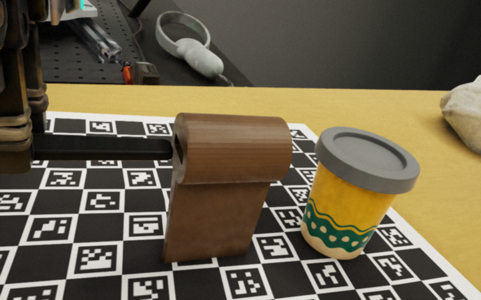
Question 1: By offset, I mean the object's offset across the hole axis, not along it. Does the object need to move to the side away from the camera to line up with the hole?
No
